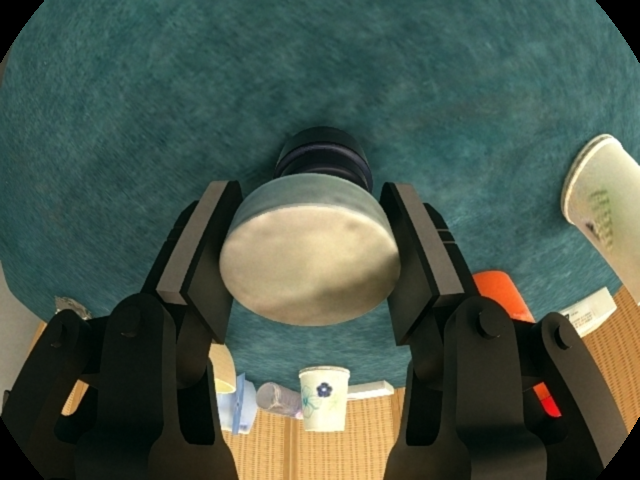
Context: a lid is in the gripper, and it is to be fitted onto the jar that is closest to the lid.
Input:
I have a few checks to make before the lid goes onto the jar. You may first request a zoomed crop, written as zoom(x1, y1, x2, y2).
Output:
zoom(120, 70, 380, 330)
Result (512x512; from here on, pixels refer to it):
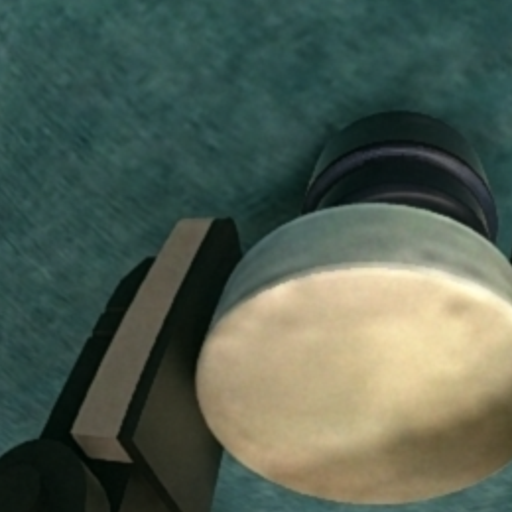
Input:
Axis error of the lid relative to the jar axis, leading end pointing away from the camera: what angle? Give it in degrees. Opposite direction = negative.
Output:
3
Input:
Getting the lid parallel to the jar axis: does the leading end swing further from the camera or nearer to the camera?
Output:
Nearer
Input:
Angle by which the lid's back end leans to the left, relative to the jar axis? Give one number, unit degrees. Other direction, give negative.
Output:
-1
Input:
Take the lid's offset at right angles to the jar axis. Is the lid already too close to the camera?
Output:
Yes
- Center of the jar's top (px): (398, 272)
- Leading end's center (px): (374, 343)
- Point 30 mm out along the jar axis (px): (397, 408)
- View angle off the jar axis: 37°
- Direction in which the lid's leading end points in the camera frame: [-0.02, -0.67, 0.74]
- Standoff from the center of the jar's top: 26.4 mm
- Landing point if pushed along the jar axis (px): (381, 230)
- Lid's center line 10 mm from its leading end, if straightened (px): (371, 405)
